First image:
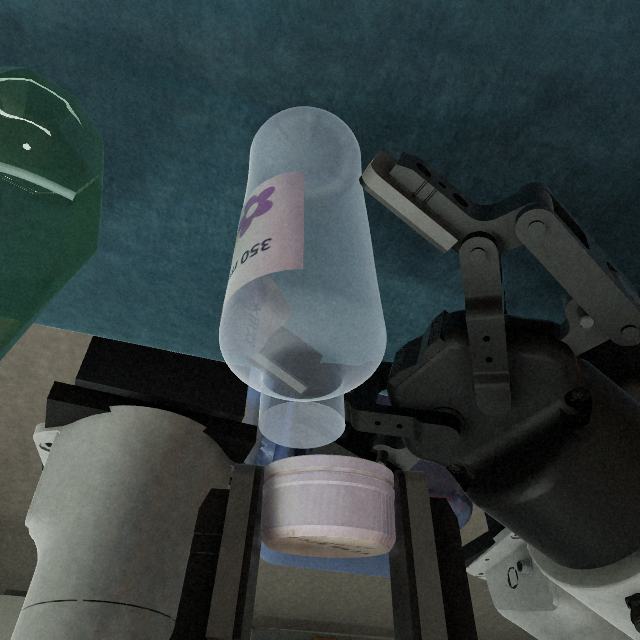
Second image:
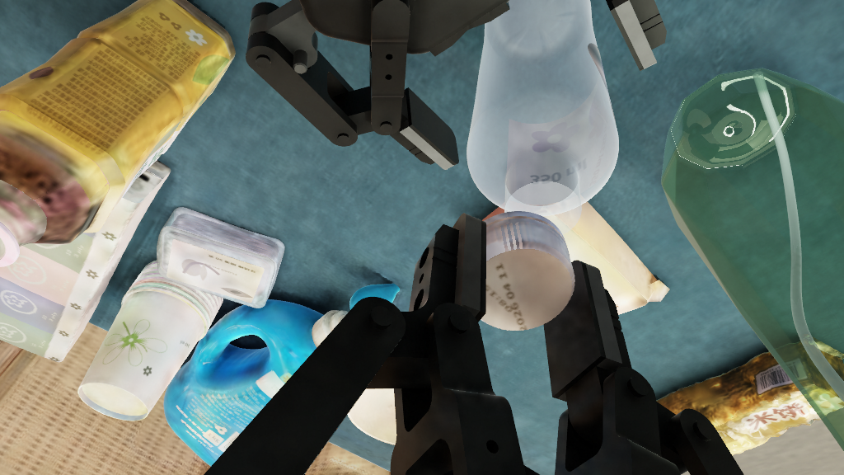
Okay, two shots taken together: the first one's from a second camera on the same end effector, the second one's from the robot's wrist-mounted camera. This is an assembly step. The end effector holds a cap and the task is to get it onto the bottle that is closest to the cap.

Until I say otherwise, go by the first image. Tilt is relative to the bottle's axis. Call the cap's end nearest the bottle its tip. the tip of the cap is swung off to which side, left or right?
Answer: right

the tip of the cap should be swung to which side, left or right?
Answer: left

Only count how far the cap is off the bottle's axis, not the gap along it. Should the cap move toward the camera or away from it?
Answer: away

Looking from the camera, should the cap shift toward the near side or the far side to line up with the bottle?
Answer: Far side

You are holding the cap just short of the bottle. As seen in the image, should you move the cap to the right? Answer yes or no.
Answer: No

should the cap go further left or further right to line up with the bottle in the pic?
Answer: further left

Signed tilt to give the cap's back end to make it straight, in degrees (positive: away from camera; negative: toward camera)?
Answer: -11.5°
